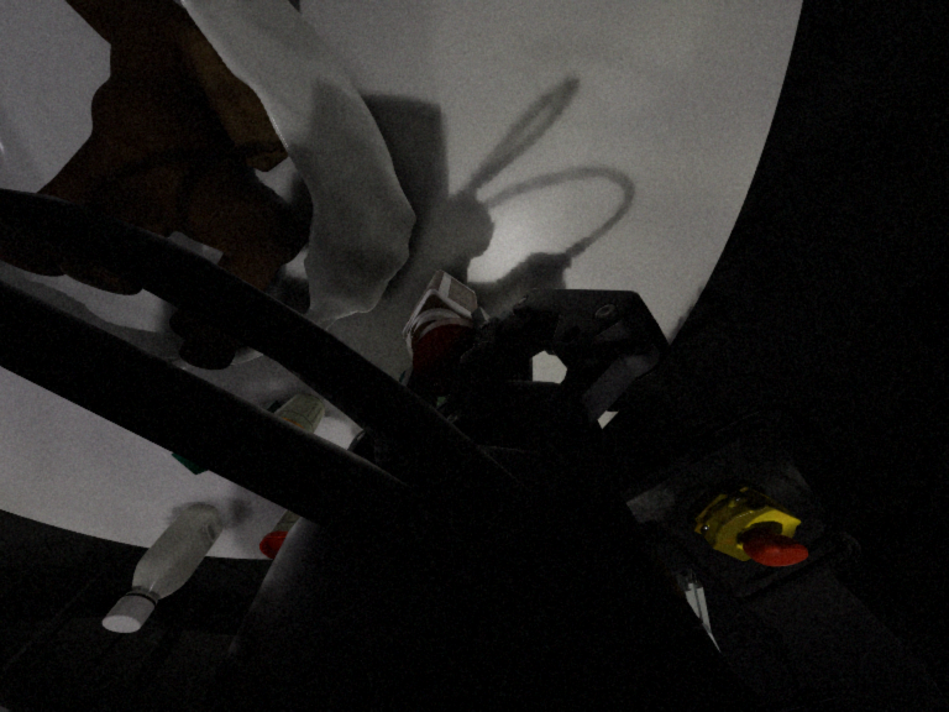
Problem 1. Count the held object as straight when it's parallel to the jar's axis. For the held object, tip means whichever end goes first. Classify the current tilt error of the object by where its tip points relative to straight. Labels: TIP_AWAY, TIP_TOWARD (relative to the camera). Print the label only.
TIP_AWAY
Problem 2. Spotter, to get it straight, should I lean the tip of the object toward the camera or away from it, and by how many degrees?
Toward the camera, 4°
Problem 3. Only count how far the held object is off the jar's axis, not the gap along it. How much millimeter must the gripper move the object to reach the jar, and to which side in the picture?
9.9 mm to the left
